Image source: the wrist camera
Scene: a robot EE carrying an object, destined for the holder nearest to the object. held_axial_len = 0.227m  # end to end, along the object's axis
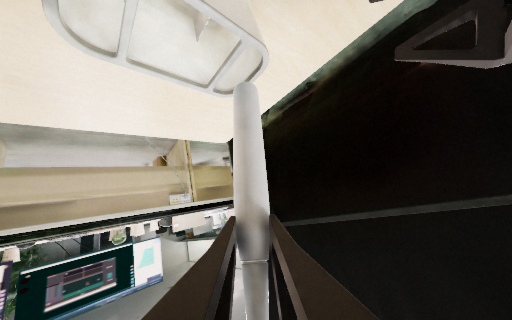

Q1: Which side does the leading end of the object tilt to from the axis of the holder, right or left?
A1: right
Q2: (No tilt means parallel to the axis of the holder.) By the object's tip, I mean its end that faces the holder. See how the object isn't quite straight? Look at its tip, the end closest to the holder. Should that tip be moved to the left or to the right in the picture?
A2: Left
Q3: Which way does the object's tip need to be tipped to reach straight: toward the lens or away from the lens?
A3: Toward the lens, by 14°.
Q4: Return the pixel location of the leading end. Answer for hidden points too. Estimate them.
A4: (245, 91)
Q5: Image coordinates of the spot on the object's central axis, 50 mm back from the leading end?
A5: (247, 131)
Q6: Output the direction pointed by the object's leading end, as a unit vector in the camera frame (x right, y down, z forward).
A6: [-0.06, -0.87, 0.49]
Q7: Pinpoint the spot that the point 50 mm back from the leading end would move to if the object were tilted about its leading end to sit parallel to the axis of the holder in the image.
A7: (257, 137)
